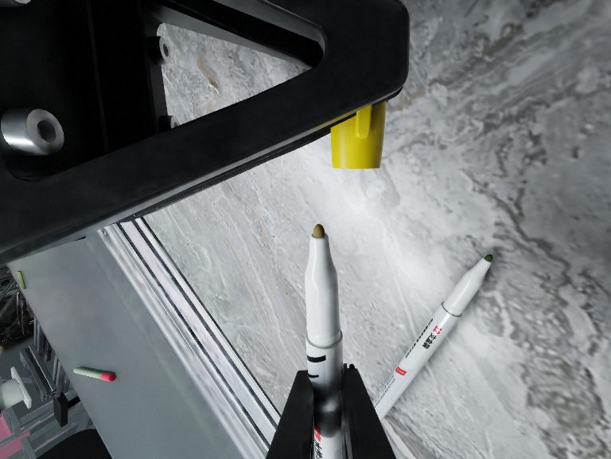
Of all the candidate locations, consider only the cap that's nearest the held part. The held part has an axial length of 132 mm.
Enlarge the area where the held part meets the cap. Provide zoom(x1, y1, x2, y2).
zoom(130, 110, 390, 370)
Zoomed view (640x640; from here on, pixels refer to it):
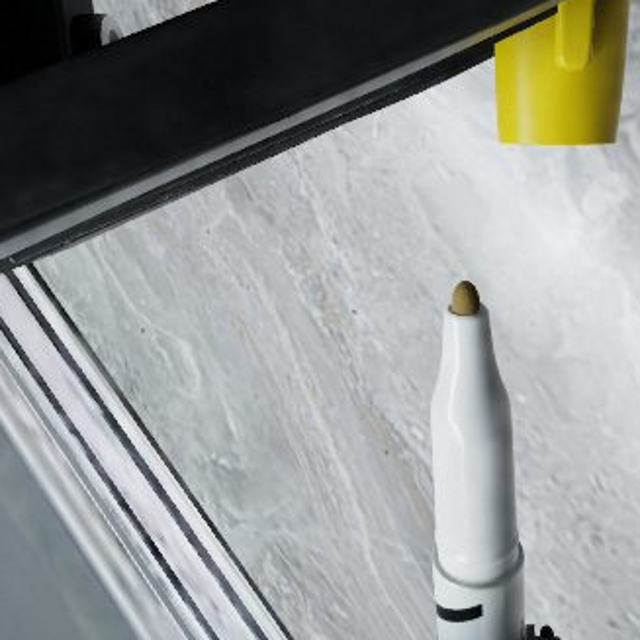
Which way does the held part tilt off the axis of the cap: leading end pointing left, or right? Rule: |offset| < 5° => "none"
none
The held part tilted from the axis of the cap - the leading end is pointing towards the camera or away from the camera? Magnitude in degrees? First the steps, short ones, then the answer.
Leading end at [464, 281]
30 mm back along its center line: [476, 536]
If it were straight, that would be at [462, 577]
The difference has a component of 35.1 px away from the camera
At about 5.52 px/mm, that's 35.1 / 5.52 = 6.4 mm
Its tail end leans asin(6.4 / 30) = 12° that way, so its leading end points towards the camera
Answer: 12° towards
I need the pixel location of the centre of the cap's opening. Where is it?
[556, 142]
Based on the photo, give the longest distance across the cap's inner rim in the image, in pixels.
104
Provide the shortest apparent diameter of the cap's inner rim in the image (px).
4
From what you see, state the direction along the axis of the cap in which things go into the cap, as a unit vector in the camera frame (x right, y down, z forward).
[0.00, -0.97, -0.23]
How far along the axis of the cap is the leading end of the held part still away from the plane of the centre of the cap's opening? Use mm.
12.0 mm
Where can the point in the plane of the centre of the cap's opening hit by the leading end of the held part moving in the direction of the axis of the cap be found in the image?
[466, 145]
